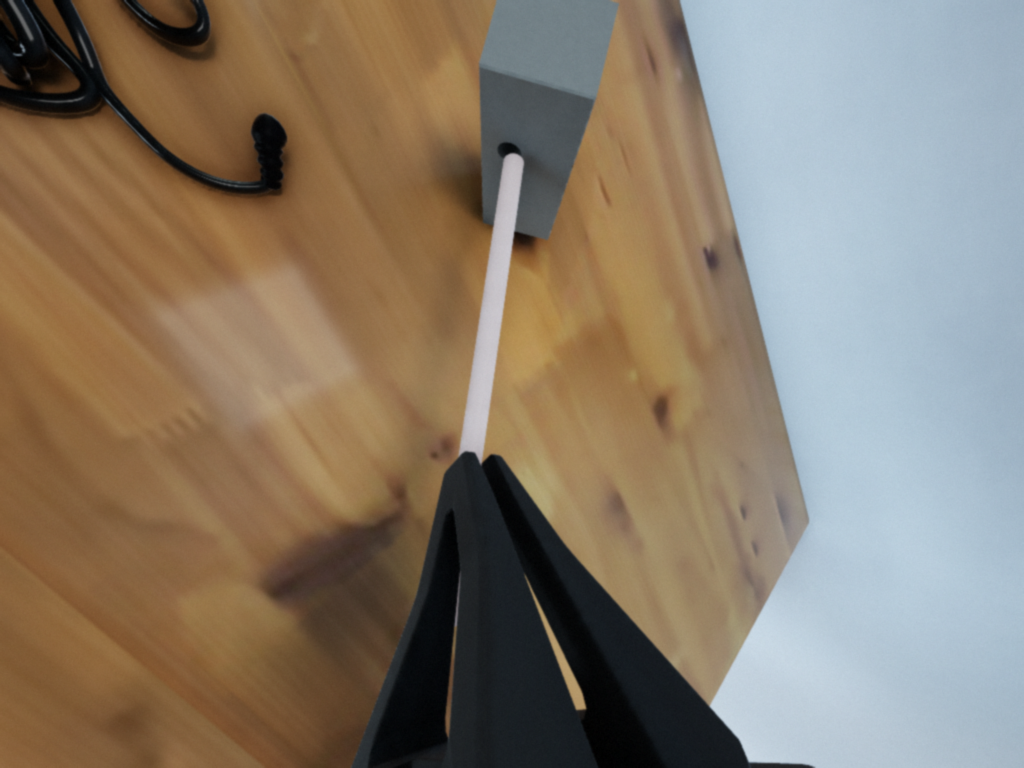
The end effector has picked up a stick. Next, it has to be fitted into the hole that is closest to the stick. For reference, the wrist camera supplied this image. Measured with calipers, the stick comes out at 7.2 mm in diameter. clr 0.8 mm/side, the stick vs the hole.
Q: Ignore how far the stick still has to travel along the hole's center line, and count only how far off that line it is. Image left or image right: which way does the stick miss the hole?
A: Image right
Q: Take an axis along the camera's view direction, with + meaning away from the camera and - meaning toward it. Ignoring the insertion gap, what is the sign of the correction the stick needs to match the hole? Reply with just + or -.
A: +
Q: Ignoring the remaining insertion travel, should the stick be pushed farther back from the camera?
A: Yes.
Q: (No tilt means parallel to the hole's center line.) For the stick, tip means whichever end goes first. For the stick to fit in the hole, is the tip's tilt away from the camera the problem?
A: Yes
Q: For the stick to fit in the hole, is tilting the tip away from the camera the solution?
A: No
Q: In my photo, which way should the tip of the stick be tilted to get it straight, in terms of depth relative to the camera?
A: Toward the camera
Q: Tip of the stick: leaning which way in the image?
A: Left
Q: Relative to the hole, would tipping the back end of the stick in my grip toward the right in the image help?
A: No
